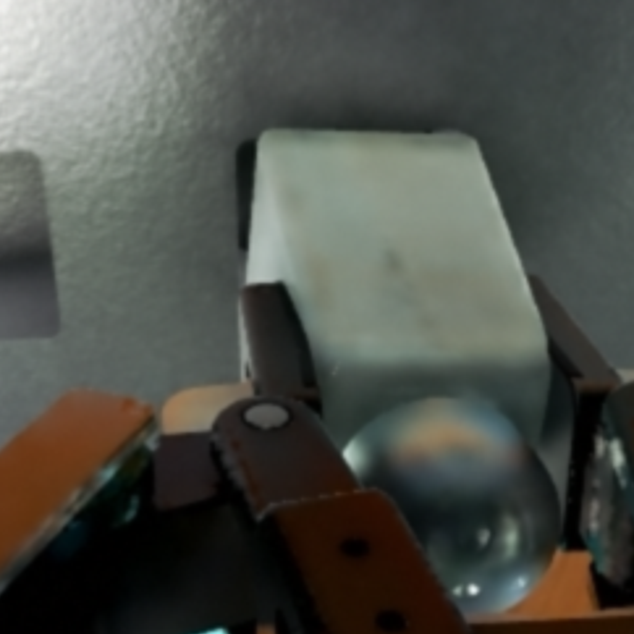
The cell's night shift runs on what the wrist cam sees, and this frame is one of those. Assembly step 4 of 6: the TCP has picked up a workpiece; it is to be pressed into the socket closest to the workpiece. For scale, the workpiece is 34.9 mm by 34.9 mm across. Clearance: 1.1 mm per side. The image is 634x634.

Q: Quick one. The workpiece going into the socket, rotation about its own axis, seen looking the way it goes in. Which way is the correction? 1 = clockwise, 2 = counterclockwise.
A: 2

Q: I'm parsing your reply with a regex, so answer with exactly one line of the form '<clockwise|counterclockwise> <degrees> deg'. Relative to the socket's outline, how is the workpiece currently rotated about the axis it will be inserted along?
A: clockwise 6 deg

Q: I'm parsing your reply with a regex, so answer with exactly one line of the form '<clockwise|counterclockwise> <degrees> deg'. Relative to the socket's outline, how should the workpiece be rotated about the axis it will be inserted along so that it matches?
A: counterclockwise 6 deg

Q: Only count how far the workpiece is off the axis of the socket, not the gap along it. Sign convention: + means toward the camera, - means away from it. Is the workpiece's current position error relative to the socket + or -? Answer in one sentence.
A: The error is +.

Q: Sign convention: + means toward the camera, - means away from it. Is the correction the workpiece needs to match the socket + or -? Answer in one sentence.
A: The correction is -.

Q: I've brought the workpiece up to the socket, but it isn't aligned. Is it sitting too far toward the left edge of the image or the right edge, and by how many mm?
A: The right edge, 1 mm
